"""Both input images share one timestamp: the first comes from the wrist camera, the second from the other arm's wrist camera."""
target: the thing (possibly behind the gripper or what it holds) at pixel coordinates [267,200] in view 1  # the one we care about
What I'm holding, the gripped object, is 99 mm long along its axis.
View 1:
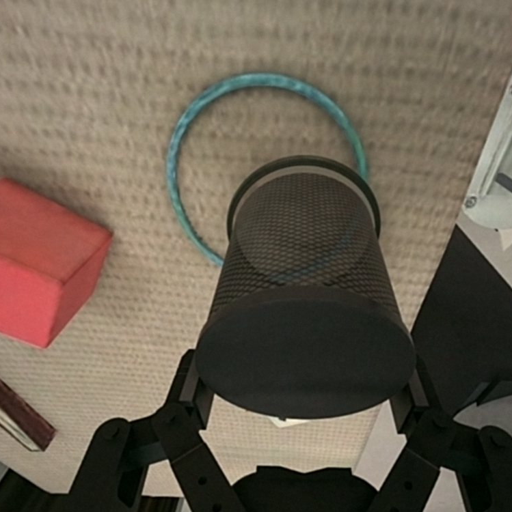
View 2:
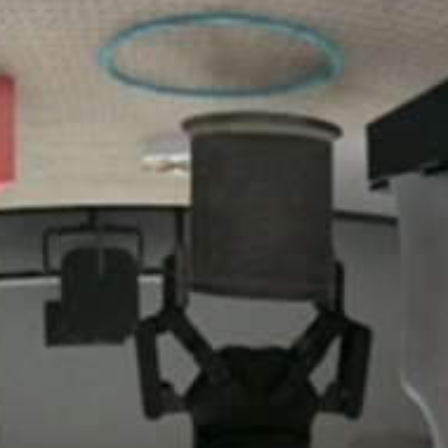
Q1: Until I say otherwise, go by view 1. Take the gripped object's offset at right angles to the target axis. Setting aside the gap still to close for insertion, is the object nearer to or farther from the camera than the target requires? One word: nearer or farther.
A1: farther
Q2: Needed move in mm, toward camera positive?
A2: 5 mm
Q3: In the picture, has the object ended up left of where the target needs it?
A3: No
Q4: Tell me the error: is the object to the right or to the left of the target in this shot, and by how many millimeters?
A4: To the right, 24 millimeters
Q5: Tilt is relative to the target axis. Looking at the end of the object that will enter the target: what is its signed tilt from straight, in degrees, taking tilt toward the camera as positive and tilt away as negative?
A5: 7°
